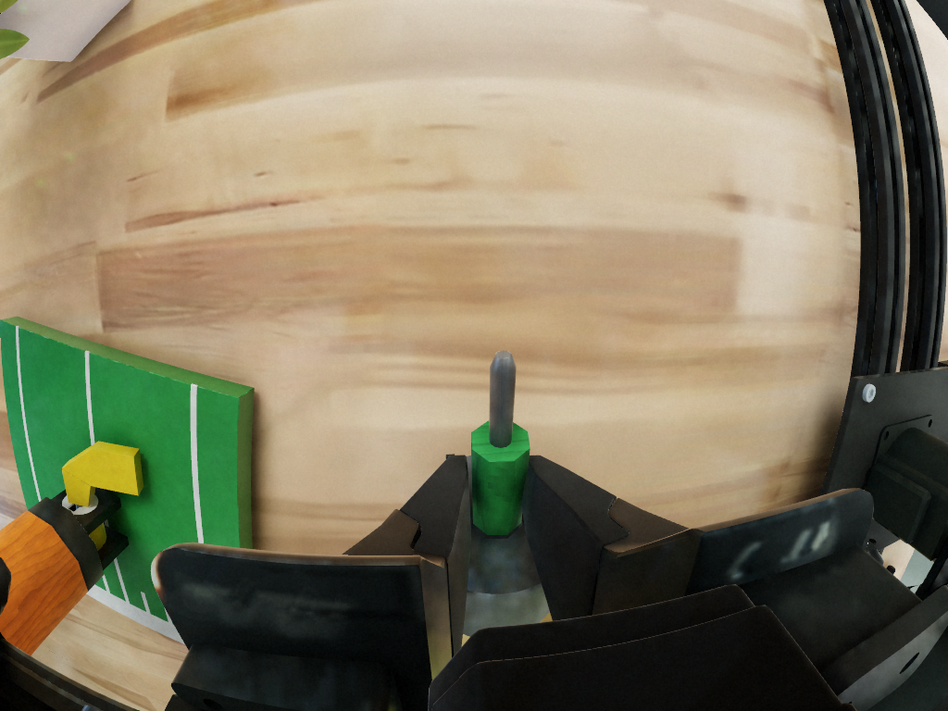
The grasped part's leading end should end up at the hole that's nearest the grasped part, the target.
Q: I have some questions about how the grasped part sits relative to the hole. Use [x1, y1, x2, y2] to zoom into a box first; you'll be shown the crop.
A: [370, 370, 600, 600]
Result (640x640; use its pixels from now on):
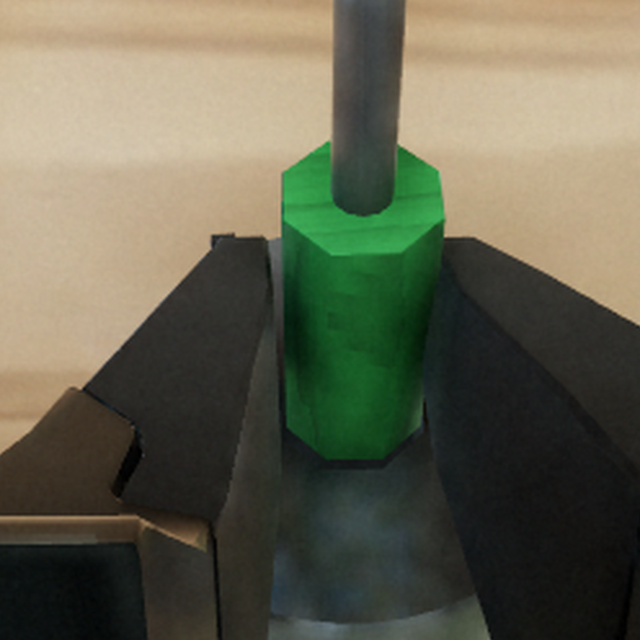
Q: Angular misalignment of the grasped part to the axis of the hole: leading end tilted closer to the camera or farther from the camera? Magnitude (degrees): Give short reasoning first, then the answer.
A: If it were straight, the grasped part would be seen about 32° from end-on
It's seen about 34° from end-on
Its back end leans 34 - 32 = 2° farther from the camera, so its leading end points closer to the camera
So: closer, 2°
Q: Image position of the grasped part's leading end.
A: [352, 405]
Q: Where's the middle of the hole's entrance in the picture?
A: [349, 406]
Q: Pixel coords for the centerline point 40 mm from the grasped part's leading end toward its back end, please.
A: [366, 107]
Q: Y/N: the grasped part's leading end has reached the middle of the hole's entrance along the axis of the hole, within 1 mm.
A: yes
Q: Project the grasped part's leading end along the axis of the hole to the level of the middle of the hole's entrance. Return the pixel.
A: [352, 408]
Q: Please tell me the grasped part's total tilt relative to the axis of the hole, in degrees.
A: 2°
